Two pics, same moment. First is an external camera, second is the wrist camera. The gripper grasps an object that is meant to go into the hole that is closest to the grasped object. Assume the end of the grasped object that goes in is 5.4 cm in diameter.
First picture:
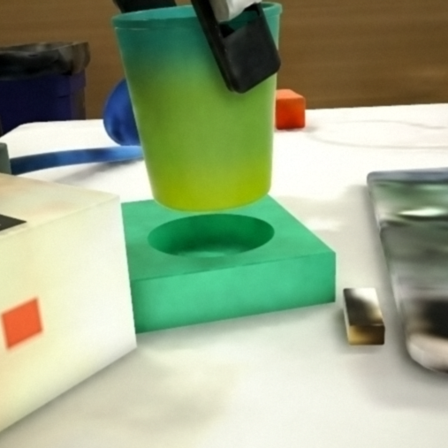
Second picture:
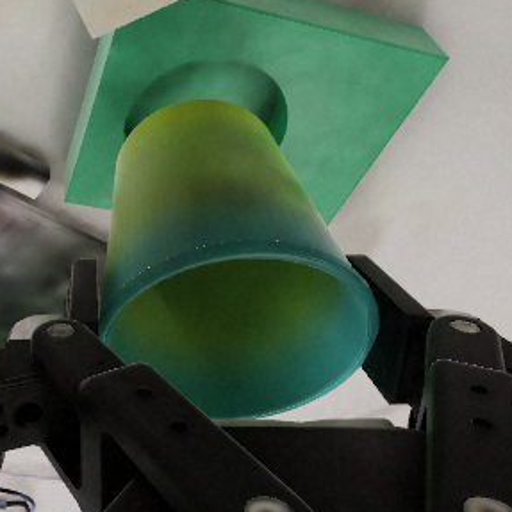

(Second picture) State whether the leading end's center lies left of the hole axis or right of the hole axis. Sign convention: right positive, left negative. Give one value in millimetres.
-6.1
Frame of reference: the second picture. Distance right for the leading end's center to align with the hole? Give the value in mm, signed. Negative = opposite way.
+6.1
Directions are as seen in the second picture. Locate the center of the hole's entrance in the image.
(204, 132)
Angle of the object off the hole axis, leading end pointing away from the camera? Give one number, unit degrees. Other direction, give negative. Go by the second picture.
+2.6
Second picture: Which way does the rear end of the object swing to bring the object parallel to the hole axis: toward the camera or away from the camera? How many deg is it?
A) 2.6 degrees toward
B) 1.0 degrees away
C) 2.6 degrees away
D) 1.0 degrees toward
C
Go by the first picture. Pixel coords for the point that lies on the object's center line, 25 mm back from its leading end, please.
(207, 136)
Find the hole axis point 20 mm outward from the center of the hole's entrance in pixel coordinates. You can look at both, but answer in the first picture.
(208, 191)
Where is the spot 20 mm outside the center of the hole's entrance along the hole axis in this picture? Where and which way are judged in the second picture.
(214, 167)
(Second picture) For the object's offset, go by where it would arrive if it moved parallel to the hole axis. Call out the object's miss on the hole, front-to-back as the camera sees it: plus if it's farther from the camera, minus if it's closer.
-3.8 mm
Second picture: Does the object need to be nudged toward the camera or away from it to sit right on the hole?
Away from it
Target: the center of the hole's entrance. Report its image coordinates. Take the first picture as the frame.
(210, 233)
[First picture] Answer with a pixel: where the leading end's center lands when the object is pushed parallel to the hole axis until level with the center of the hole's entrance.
(214, 238)
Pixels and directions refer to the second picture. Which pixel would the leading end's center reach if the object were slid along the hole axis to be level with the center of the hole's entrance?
(185, 129)
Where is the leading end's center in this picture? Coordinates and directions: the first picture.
(212, 193)
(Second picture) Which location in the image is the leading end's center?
(194, 165)
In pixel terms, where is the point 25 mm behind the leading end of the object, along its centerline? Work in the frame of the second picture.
(204, 215)
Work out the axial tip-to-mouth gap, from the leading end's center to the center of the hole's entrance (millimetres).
20.9 mm
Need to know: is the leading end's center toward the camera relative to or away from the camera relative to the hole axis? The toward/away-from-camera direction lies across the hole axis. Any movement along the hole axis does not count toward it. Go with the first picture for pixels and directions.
toward
